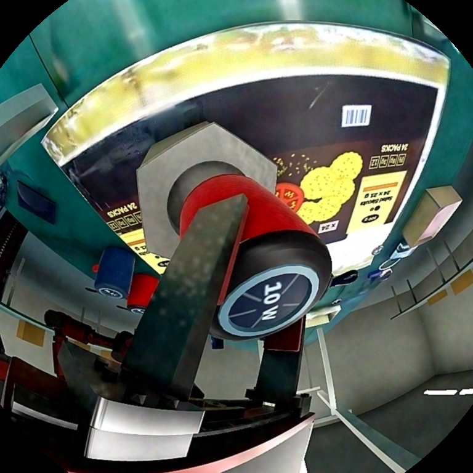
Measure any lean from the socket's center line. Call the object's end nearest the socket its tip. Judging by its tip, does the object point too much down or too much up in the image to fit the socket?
up

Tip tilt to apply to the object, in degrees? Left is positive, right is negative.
+4°

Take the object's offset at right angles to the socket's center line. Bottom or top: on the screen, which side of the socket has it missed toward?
bottom

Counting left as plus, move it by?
6.5 mm

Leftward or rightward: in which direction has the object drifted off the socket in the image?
Rightward

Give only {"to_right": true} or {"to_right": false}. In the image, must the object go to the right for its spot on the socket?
{"to_right": false}
